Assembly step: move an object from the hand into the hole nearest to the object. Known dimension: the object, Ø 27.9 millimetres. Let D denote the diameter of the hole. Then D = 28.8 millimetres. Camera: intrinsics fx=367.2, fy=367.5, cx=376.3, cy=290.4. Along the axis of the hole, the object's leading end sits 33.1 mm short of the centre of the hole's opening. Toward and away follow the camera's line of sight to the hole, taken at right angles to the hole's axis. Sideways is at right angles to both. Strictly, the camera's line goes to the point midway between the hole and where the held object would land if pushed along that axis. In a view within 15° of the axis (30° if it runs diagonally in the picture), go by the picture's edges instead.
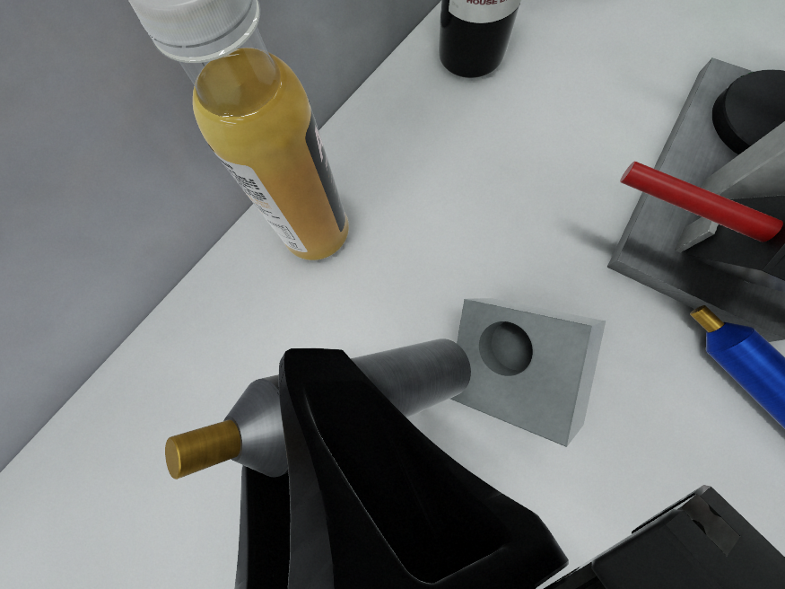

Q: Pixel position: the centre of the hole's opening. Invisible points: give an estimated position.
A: [504, 348]
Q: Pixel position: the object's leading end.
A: [446, 366]
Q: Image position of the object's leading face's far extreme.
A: [424, 373]
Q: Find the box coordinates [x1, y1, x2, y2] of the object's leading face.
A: [423, 338, 472, 395]
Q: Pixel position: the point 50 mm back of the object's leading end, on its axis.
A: [377, 389]
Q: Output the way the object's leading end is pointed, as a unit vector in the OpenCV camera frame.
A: [0.68, -0.03, 0.74]
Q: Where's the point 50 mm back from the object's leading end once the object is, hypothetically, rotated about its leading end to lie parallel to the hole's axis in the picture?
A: [382, 386]
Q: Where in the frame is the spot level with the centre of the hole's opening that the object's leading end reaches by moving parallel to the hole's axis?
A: [475, 357]
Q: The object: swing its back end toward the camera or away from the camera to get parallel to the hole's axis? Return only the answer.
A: toward
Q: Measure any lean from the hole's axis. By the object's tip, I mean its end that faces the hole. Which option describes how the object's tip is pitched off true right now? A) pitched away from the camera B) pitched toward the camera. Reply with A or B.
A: B
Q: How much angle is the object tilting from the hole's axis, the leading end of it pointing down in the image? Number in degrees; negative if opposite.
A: -1
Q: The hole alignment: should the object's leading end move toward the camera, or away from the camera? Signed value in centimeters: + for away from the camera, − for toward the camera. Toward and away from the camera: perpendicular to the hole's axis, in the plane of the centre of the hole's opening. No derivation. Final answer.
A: -1.76
